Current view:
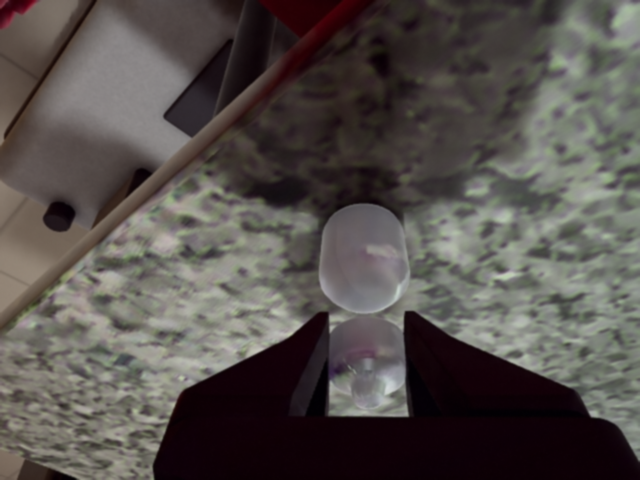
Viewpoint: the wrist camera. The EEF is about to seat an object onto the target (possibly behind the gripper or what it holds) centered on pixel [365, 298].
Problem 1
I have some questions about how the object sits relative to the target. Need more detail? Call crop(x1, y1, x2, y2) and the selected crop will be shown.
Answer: crop(250, 230, 480, 460)
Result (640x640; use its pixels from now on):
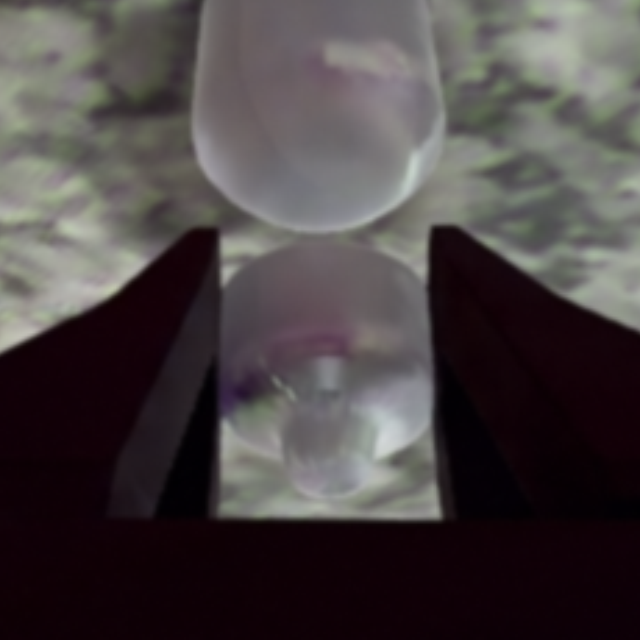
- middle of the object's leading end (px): (323, 305)
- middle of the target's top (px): (320, 190)
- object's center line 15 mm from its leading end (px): (327, 427)
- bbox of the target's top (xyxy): [245, 140, 395, 237]
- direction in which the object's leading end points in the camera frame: [0.03, -0.69, 0.72]
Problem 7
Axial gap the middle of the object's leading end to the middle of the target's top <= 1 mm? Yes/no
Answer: no
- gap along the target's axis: 17.2 mm
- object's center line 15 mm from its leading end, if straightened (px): (327, 428)
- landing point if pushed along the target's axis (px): (319, 180)
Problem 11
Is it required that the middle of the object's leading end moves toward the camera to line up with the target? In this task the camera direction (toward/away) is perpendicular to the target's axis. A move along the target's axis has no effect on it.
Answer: no
